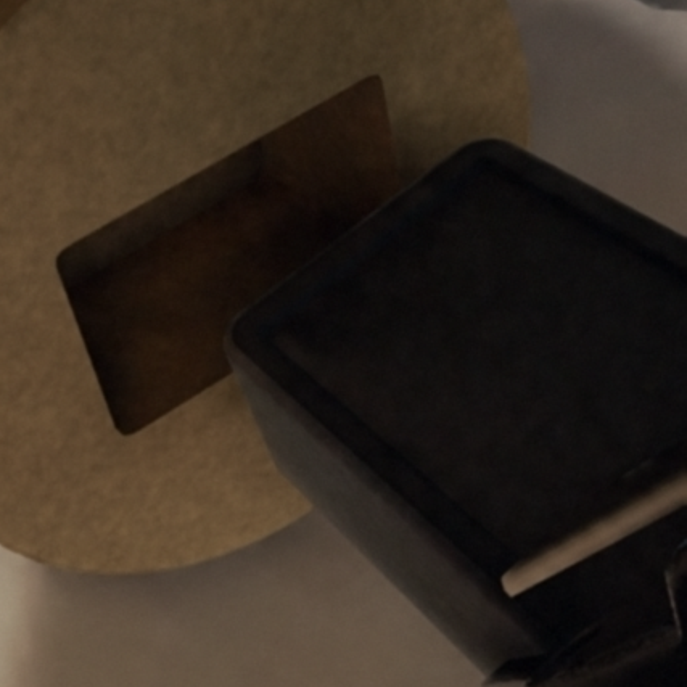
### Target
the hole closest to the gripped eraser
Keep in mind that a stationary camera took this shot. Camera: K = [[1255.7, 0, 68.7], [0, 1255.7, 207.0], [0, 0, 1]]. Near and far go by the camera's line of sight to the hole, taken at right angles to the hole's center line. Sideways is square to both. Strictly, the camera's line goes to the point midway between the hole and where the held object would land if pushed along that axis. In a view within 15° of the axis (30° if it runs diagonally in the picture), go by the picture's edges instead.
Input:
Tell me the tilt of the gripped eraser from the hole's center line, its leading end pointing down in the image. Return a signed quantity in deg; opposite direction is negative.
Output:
-3
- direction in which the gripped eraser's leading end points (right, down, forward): [-0.48, -0.45, 0.75]
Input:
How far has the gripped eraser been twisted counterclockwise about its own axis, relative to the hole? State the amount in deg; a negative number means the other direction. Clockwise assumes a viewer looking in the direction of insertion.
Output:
8
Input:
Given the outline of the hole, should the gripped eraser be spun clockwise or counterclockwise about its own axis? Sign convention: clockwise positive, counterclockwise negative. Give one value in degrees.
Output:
8
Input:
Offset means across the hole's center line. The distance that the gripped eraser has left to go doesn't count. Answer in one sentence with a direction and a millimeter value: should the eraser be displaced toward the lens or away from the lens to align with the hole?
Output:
It should be displaced 13.4 mm toward the lens.
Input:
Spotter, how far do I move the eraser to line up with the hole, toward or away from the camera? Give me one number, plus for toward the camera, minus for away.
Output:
+13.4 mm
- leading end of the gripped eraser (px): (369,294)
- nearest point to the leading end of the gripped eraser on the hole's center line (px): (293,289)
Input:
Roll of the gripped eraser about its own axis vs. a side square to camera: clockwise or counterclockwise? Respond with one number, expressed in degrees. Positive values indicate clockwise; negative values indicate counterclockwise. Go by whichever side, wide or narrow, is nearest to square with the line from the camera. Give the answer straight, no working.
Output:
23
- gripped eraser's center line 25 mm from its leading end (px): (498,391)
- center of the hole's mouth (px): (248,258)
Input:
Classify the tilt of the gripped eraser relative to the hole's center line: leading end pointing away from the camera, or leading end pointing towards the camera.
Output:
towards
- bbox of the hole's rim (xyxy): [51, 69, 413, 442]
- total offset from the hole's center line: 14.5 mm
